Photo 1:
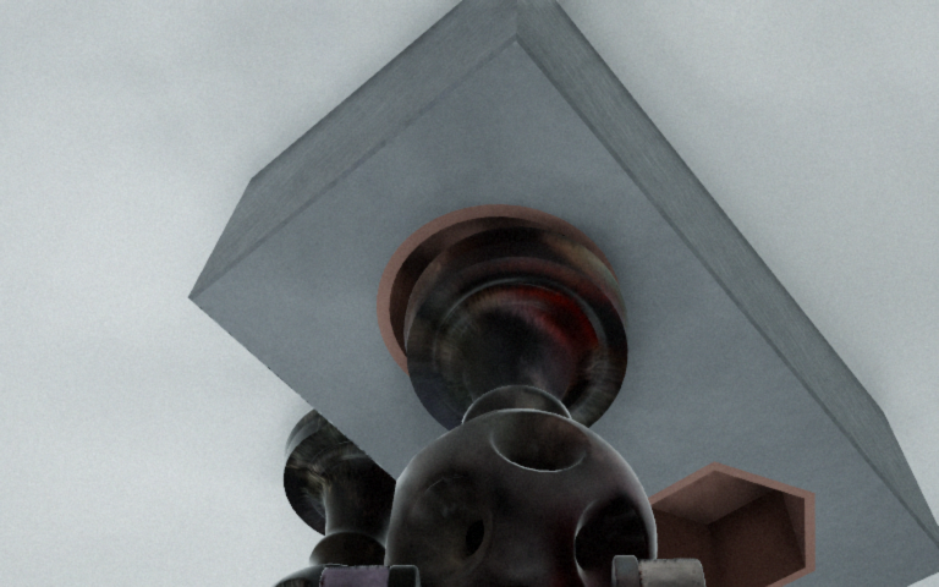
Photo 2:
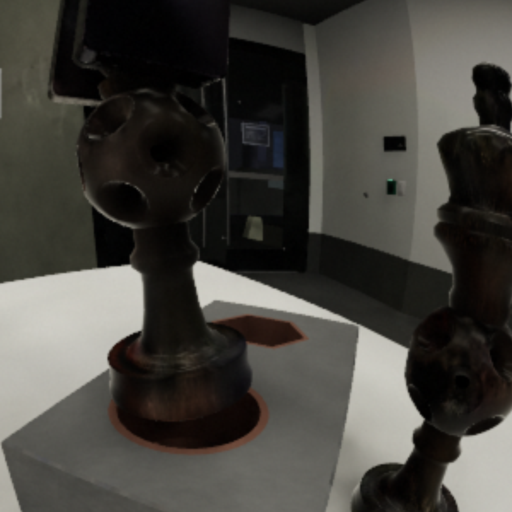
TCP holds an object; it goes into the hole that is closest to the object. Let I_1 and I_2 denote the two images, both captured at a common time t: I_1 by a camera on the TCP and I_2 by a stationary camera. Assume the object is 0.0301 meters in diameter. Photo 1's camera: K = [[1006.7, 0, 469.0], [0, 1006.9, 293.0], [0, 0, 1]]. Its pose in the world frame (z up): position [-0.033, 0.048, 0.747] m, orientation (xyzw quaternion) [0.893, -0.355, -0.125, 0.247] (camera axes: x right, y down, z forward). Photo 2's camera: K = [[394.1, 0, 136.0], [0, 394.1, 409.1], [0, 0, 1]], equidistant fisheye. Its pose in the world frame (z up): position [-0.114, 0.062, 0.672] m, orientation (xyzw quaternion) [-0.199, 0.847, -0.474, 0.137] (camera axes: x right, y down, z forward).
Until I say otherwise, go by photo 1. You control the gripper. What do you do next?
Tilt the object's back end 7° away from the camera, pivoting on its leading end. Move the object 2.4 mm left and 0.7 mm away from the camera. Then guide it straight in.

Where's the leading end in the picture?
[515, 327]

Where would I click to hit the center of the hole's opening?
[498, 314]

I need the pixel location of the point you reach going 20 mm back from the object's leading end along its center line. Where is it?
[518, 403]

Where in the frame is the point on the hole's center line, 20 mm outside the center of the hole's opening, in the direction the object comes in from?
[495, 402]

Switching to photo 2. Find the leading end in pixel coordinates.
[181, 383]

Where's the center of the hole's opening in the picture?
[188, 405]

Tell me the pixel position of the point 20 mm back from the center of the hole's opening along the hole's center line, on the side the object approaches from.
[190, 315]

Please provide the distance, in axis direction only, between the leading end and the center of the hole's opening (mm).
4.2

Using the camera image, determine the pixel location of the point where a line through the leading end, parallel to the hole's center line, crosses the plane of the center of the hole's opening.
[181, 401]

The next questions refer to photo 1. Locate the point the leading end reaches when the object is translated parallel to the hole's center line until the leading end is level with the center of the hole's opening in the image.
[516, 310]

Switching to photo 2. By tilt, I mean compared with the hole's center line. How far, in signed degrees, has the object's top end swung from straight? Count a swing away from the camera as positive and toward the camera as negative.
-2°
